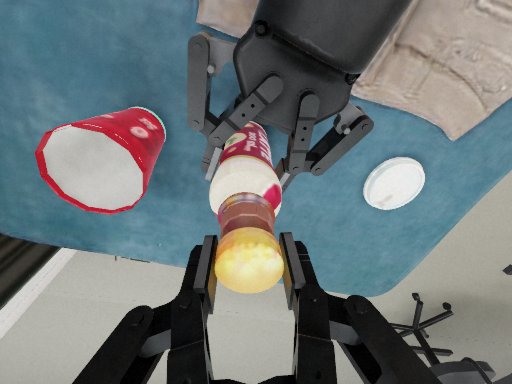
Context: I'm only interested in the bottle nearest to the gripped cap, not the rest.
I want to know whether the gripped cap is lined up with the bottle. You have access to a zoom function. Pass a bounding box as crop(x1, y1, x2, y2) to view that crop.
crop(190, 190, 300, 300)
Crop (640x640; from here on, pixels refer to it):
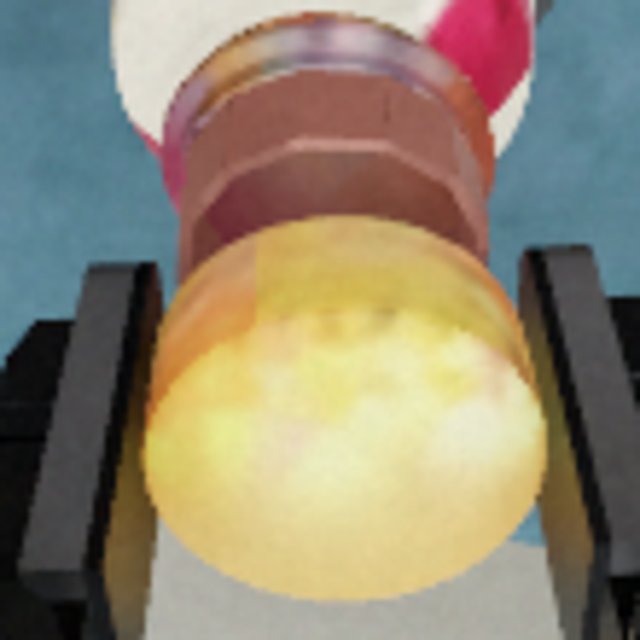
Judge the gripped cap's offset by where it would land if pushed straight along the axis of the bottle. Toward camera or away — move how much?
9 mm toward the camera.
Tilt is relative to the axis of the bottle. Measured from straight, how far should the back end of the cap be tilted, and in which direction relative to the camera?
6.2°, away from the camera
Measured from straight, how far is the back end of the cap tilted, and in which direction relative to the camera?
6.2°, toward the camera
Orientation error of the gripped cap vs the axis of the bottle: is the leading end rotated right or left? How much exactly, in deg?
right, 0.6 deg
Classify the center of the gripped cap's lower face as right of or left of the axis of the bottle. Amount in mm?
0 mm
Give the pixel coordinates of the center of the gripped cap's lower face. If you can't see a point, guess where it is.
(339, 356)
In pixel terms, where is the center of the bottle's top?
(333, 262)
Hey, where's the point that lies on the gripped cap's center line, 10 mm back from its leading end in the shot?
(341, 425)
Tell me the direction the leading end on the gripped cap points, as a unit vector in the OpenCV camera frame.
[-0.05, -0.43, 0.90]
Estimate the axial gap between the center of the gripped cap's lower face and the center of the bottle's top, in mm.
4 mm
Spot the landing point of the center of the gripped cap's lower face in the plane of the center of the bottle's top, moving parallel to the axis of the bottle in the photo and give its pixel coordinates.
(337, 326)
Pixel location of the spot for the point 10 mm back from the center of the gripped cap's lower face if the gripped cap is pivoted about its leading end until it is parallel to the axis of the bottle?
(342, 433)
